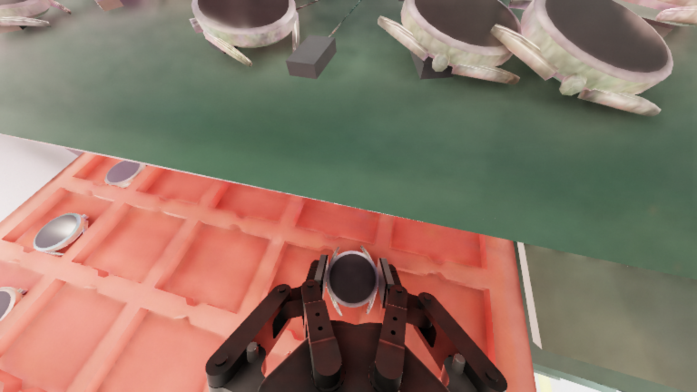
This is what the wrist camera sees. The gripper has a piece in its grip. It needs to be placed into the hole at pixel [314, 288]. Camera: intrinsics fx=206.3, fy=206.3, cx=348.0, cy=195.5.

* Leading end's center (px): (351,278)
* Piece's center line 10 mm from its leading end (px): (352,277)
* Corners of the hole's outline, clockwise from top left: (286,236), (372,256), (352,357), (249,324)
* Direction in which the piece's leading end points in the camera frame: [-0.05, 0.45, 0.89]

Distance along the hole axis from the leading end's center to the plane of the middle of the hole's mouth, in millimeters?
Hard to tell from nearly end-on: about 2 to 24 mm. A look from the side would help.
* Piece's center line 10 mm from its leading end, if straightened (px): (351,276)

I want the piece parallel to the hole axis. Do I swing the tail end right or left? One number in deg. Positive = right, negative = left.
-6

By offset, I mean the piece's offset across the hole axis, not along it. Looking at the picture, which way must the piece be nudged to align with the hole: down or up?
Down

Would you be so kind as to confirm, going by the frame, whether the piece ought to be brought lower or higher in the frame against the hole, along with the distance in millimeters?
Lower, 7.3 mm
